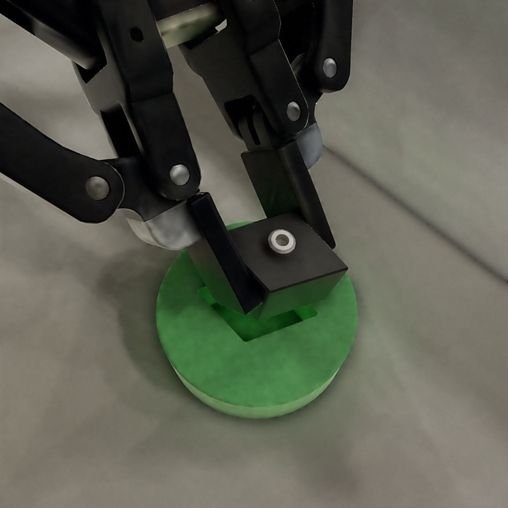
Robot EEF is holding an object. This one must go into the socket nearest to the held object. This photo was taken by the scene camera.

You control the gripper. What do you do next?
Tilt the object's upper end 8.1° to the left and 3.1° away from the viewer, pivoting on its bottom. Move the object 3.8 mm to the left and 2.2 mm toward the viewer. Then guide it straight in.
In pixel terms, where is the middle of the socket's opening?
(256, 302)
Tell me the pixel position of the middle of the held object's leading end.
(268, 284)
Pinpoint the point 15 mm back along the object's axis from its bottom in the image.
(276, 265)
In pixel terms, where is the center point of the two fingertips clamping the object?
(274, 275)
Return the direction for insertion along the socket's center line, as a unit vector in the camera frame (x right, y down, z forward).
[0.00, 0.52, 0.86]
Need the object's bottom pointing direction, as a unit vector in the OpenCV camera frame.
[-0.14, 0.46, 0.88]
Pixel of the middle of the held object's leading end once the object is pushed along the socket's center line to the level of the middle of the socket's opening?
(267, 296)
